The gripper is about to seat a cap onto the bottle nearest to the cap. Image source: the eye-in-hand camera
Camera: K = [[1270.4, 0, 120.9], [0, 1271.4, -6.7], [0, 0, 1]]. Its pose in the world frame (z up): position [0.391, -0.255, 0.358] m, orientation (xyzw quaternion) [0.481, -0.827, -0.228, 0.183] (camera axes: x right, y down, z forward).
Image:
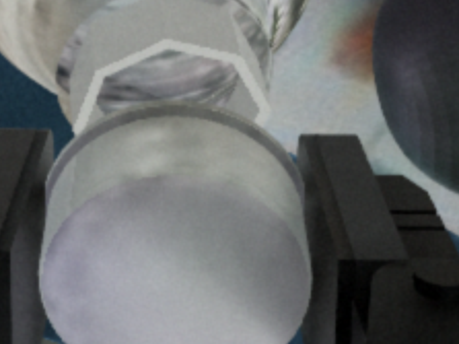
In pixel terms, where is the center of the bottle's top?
(172, 119)
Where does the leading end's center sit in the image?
(174, 214)
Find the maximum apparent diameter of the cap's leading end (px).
266
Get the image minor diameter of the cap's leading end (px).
221
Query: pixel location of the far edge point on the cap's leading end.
(191, 319)
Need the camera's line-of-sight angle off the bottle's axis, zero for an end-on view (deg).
40
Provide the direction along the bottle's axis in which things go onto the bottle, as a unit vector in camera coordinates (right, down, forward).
[-0.08, -0.55, 0.83]
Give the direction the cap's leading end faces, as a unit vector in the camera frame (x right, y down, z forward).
[0.04, -0.42, 0.90]
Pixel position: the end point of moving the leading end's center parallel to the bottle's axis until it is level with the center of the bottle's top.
(158, 120)
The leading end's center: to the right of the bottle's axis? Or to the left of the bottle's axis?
left
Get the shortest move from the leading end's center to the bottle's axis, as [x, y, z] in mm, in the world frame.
[-0.9, -1.6, 0.0]
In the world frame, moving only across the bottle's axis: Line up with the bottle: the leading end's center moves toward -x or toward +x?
-x
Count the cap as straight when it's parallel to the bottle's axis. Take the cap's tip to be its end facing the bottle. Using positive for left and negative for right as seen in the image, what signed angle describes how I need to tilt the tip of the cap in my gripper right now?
6°
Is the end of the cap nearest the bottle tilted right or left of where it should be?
right
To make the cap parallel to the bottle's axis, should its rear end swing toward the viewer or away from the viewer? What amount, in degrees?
10 degrees away
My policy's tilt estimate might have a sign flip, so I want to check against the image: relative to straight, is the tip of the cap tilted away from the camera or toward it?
The tip is tilted away from the camera.
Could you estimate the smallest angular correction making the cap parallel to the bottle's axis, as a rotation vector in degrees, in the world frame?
[2, -11, 0]
